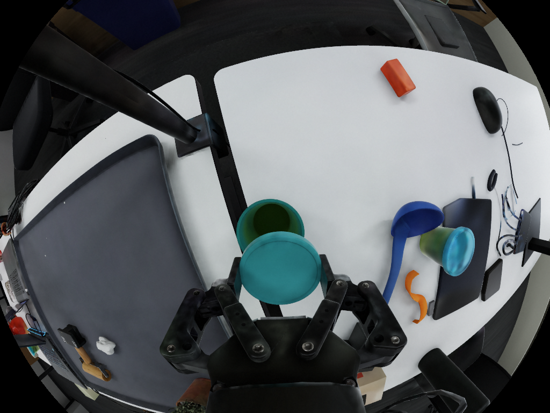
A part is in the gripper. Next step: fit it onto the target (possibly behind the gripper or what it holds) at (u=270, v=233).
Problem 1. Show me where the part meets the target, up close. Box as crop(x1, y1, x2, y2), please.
crop(170, 150, 380, 360)
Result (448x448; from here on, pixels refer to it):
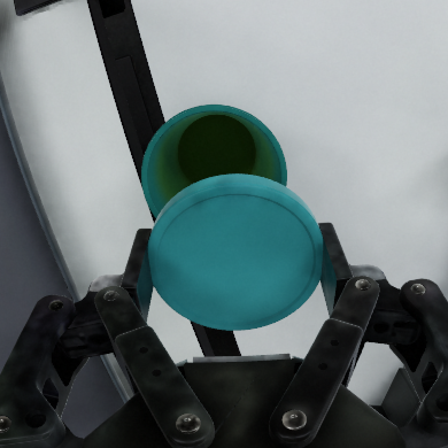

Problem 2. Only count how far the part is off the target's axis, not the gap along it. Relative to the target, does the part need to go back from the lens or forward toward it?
Forward toward the lens, 27.5 mm.

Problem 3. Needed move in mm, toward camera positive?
27.5 mm

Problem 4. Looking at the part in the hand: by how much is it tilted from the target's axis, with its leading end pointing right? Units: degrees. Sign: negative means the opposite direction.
+1

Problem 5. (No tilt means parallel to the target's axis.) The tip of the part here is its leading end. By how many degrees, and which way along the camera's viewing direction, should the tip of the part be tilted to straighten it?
10° away from the camera

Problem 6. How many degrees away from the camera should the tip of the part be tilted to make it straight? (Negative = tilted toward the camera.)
10°
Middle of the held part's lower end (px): (235, 253)
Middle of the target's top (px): (213, 178)
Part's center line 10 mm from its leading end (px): (236, 266)
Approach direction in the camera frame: [0.00, -0.08, 1.00]
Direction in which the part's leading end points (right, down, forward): [0.01, -0.25, 0.97]
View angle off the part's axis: 32°
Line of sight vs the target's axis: 13°
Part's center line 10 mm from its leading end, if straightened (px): (236, 262)
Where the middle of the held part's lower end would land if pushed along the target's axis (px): (234, 236)
